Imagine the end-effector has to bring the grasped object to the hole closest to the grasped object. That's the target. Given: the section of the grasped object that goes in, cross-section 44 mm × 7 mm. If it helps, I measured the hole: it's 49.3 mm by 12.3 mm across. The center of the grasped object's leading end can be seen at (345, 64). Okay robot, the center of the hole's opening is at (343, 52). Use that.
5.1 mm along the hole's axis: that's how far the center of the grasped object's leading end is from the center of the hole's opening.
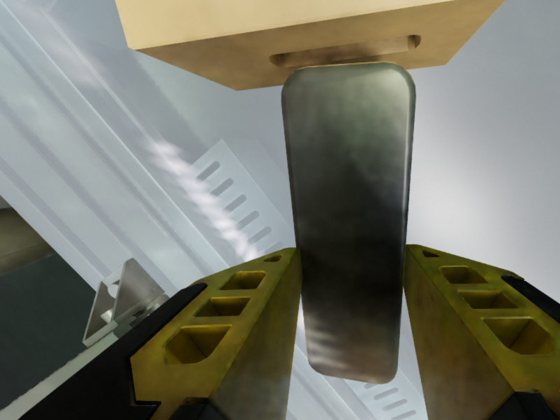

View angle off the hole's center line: 71°
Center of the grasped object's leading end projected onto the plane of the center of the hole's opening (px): (343, 45)
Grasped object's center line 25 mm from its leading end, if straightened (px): (351, 147)
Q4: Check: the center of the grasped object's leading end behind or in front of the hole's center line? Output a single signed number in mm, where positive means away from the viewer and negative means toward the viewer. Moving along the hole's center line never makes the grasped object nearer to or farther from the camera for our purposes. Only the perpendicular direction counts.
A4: -5.4
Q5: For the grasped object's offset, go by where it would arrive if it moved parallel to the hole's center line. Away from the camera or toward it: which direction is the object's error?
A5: Toward the camera.
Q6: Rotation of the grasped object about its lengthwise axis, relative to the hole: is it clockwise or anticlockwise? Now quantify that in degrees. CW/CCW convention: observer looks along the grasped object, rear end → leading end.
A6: Anticlockwise, 5°
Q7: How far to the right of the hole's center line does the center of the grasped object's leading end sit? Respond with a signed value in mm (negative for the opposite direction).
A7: 0.4
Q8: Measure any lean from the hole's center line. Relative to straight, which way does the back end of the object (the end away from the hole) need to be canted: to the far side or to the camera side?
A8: Camera side
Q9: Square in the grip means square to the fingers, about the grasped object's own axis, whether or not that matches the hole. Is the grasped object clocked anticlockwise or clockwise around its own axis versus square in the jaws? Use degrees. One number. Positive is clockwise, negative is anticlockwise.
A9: -11
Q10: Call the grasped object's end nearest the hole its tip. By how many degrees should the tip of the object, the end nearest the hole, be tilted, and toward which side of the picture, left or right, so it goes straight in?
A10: 4° to the left
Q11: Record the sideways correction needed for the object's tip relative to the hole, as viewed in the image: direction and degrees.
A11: Left, 4°
